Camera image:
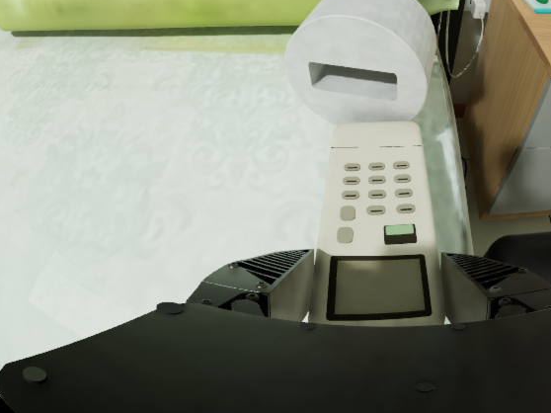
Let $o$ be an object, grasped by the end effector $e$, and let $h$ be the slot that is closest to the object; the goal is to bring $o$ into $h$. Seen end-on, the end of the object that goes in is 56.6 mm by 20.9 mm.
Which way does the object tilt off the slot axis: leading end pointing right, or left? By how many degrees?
left, 11 degrees

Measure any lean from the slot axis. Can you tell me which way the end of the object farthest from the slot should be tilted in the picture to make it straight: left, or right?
Left

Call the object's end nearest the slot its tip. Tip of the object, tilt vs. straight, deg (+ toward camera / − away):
-12°

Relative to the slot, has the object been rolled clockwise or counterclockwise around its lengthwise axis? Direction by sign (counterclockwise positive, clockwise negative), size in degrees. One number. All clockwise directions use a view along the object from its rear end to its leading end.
1

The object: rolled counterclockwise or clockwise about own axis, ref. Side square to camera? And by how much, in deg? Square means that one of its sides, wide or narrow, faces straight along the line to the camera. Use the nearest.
counterclockwise, 2 degrees

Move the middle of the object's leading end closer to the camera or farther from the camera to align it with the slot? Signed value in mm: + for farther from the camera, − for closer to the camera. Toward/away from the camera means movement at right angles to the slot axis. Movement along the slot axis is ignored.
-27.8

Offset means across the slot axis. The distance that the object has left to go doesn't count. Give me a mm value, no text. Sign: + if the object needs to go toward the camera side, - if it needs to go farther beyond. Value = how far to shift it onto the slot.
27.8

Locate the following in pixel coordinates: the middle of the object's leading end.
(376, 131)

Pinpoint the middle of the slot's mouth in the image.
(352, 81)

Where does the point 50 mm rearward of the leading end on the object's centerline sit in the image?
(377, 187)

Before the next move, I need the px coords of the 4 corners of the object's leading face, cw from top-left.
(339, 121), (413, 118), (412, 141), (341, 143)

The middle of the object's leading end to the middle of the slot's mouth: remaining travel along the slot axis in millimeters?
7.4 mm

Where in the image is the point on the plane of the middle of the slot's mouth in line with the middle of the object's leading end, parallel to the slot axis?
(379, 124)
